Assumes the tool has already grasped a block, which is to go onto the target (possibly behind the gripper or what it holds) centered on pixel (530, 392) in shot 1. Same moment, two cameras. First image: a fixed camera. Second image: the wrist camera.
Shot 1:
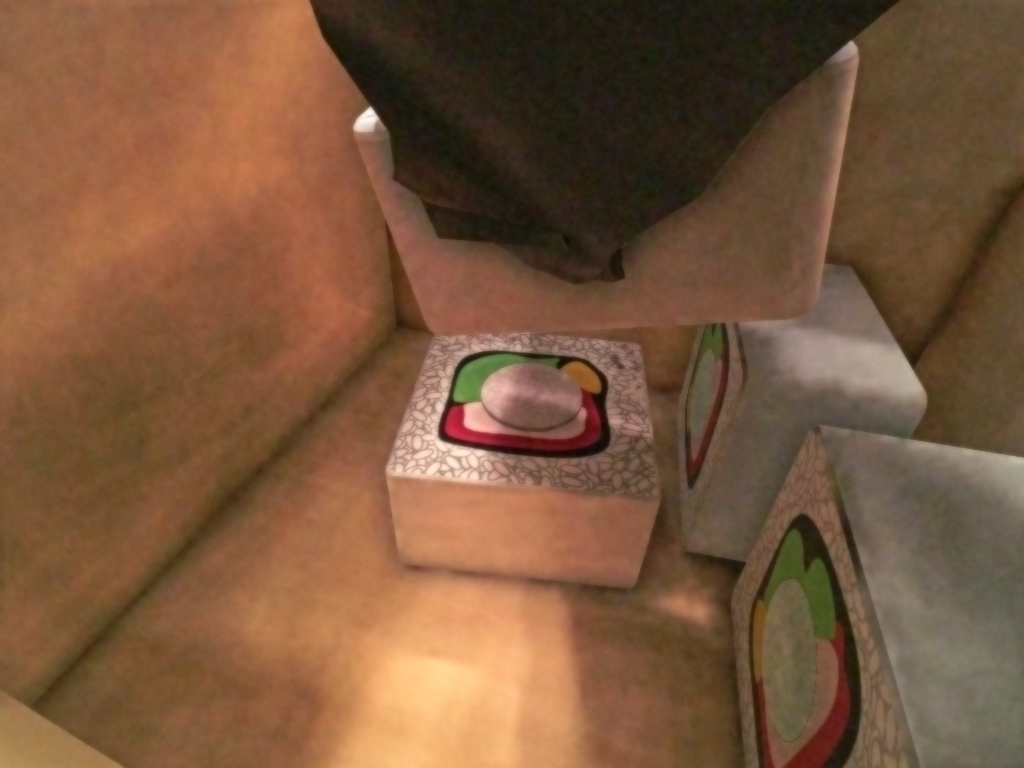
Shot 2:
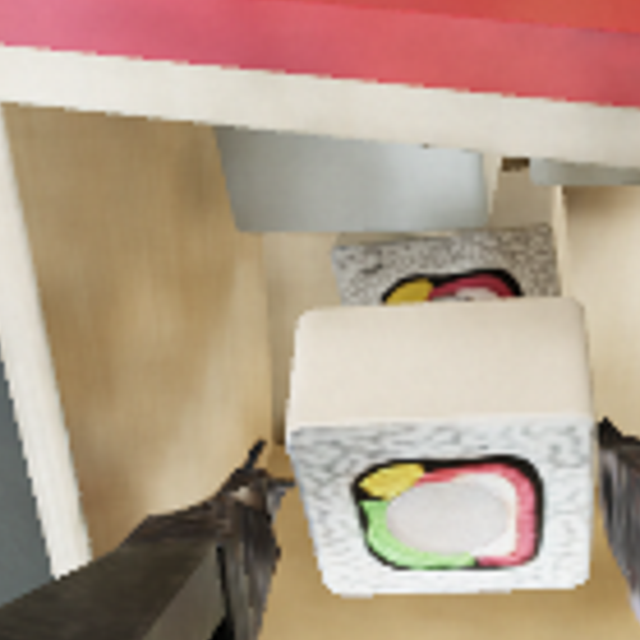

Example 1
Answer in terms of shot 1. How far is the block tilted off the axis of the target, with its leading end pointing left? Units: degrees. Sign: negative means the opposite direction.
-14
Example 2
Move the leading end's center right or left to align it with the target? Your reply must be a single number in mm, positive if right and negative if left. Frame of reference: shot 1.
-9.2
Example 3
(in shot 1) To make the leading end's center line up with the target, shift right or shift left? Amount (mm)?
Left, 9.2 mm
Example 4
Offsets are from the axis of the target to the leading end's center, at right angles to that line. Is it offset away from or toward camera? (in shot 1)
Toward
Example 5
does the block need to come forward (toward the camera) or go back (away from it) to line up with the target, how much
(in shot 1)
back, 3.4 mm
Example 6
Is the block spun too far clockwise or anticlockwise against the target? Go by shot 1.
clockwise
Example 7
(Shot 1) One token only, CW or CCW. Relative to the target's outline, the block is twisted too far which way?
CW
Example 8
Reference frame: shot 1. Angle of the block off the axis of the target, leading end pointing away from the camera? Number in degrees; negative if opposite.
5
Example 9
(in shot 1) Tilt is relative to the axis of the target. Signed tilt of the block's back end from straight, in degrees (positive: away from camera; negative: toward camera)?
-5°
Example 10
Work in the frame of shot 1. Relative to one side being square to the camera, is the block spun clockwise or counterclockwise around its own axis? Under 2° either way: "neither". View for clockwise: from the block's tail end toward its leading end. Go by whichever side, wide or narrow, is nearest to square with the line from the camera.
Clockwise
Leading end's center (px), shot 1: (616, 240)
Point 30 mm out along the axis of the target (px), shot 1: (543, 200)
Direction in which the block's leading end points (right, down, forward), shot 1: [0.22, 0.73, 0.65]
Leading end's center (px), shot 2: (448, 390)
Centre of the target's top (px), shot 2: (455, 339)
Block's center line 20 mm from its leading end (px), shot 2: (449, 507)
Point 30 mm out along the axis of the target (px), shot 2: (432, 454)
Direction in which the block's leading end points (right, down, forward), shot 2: [0.00, -0.81, 0.59]
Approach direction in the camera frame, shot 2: [0.12, -0.65, 0.75]
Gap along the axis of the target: 27.3 mm
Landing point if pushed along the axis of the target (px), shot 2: (468, 289)
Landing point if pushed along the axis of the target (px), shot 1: (589, 413)
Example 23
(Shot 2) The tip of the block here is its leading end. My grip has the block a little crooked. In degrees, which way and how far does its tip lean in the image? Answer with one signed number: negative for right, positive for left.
9°
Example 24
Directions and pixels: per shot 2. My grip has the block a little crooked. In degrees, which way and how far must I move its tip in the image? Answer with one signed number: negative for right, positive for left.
-9°
